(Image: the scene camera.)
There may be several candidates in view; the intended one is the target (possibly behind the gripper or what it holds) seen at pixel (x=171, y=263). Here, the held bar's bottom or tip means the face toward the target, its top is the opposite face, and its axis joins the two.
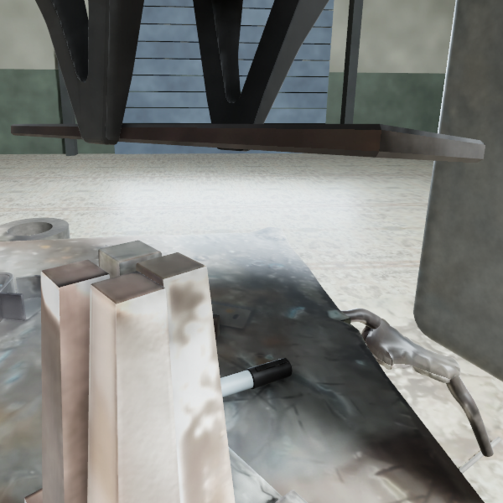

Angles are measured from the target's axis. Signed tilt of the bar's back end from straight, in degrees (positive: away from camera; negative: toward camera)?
+7°
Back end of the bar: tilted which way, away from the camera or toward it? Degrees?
Away from the camera, 7°
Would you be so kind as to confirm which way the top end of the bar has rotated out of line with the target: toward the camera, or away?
Away
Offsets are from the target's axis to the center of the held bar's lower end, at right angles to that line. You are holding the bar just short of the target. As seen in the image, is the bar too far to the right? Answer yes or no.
Yes
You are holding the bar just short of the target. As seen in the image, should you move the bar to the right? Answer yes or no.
No
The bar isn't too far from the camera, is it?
No, it isn't.
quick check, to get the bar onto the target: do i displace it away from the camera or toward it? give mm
away from the camera, 2.2 mm
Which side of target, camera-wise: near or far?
Near.
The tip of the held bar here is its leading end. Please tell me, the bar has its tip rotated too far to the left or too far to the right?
Too far to the left.
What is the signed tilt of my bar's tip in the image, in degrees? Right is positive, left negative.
-4°
